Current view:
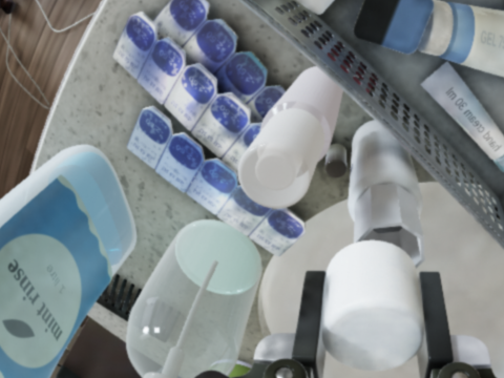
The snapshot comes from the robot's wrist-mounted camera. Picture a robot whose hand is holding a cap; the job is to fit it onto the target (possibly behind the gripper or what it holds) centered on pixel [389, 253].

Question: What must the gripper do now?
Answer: Swing the cap's tail end 3° farther from the camera, pivoting on its leading end. Shift the cap 7.5 mm right and 5.3 mm closer to the camera. Then guide it straight on.

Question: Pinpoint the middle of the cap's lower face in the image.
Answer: [371, 275]

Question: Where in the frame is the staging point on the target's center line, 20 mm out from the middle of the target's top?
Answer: [392, 287]

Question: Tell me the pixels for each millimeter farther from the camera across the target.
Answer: 2.0

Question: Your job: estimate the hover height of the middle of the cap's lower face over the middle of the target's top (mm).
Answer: 6.8 mm

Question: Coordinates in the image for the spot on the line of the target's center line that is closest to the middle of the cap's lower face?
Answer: [390, 264]

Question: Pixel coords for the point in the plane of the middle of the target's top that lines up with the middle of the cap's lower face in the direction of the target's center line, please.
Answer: [371, 264]
